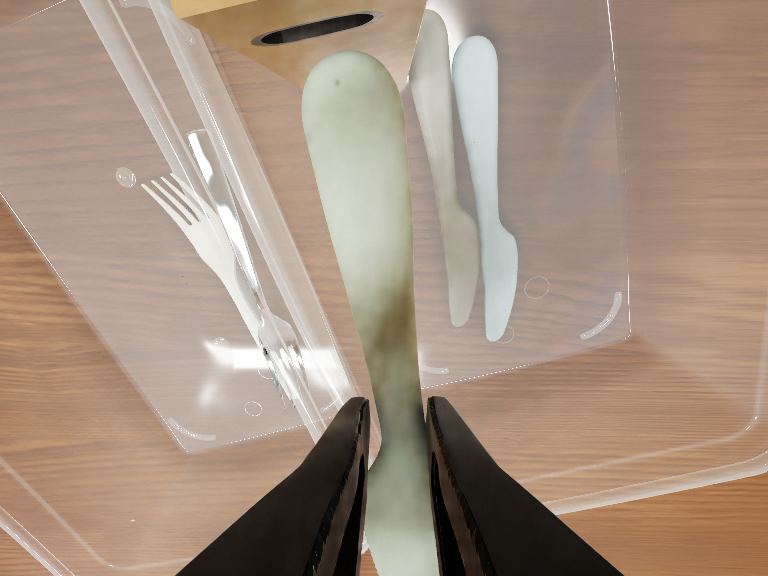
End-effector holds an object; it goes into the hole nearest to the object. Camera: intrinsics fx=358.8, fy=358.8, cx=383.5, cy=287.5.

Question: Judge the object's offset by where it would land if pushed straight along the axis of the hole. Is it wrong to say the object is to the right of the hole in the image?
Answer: No

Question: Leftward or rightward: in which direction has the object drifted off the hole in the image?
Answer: Rightward

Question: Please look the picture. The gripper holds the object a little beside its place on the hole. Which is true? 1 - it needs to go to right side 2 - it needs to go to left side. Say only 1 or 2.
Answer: 2

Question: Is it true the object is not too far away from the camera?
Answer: No

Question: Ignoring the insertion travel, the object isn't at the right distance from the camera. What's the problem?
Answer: It's too far from the camera.

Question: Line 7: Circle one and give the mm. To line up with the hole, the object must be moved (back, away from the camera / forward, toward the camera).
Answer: Forward, toward the camera, 3 mm

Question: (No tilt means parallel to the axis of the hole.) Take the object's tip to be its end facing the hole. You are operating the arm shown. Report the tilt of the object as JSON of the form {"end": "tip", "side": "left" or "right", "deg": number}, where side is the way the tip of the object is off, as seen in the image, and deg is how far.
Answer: {"end": "tip", "side": "right", "deg": 1.8}

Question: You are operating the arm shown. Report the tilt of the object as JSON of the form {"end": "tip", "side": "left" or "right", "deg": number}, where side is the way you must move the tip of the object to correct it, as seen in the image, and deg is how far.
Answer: {"end": "tip", "side": "left", "deg": 1.8}

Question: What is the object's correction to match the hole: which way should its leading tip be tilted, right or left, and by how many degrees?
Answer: Left, 1.8 degrees

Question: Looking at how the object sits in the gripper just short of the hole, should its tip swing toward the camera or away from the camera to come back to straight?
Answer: Its tip should swing 11.0° toward the camera.

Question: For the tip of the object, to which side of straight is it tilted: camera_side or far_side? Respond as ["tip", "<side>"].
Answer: ["tip", "far_side"]

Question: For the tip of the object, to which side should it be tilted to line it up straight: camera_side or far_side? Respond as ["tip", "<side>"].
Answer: ["tip", "camera_side"]
